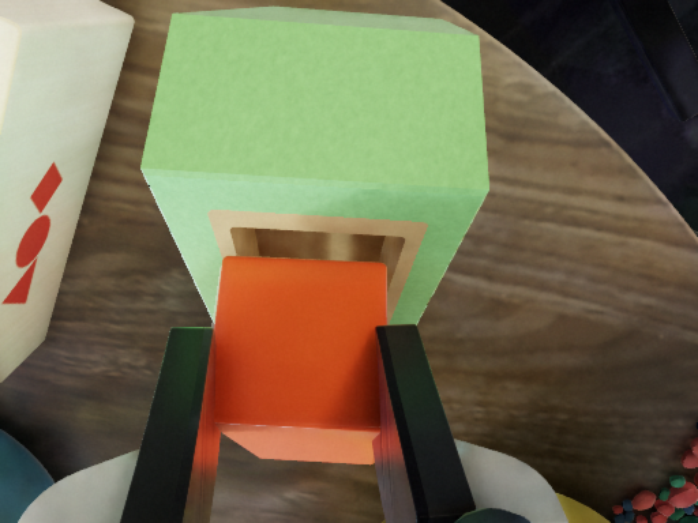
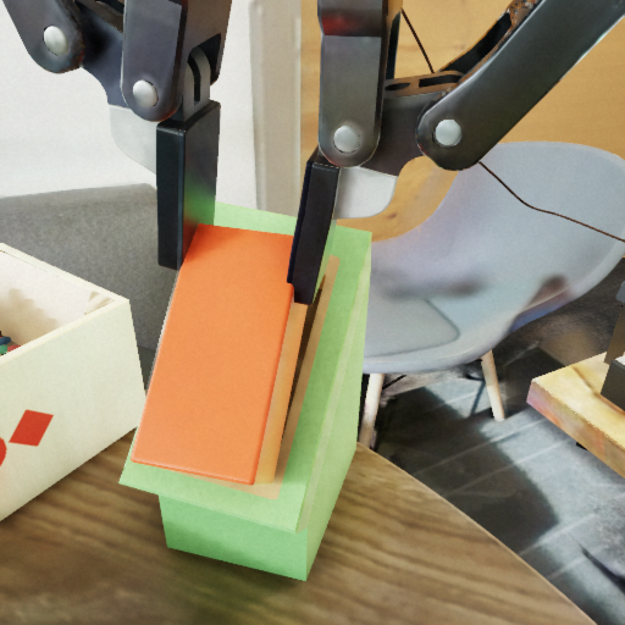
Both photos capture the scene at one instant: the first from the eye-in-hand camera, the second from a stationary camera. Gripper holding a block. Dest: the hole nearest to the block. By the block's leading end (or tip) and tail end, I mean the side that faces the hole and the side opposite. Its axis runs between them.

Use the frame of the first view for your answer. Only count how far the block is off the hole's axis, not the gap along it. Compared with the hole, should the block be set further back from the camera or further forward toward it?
Further forward
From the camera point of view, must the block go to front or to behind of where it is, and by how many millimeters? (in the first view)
To front, 3.6 mm
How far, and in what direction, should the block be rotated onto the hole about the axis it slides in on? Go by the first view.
4 degrees clockwise
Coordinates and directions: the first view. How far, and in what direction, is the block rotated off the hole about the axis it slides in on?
4 degrees counterclockwise
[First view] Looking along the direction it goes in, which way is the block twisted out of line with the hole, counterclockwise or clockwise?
It's twisted 4° counterclockwise out of line.
